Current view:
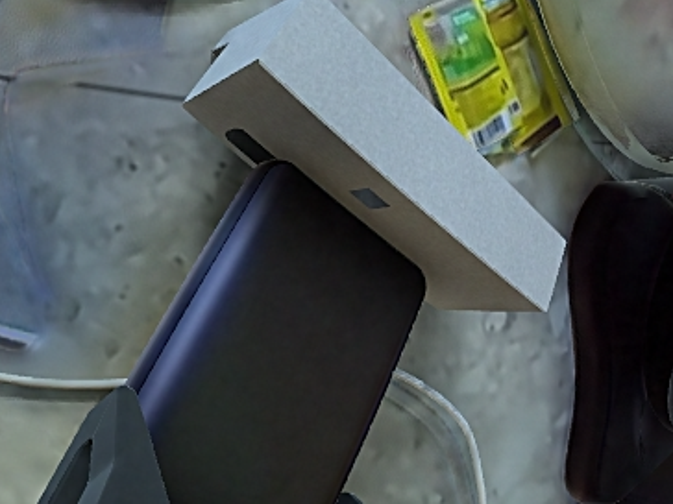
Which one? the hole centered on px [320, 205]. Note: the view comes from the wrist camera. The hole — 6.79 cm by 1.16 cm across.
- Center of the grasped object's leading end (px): [354, 219]
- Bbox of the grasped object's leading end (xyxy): [275, 155, 424, 270]
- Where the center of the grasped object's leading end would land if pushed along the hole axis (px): [354, 219]

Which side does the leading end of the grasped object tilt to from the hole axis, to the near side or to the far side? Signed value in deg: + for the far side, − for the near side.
1

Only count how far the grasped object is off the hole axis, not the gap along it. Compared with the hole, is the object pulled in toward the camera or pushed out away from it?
Pulled in

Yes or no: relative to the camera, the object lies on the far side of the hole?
No
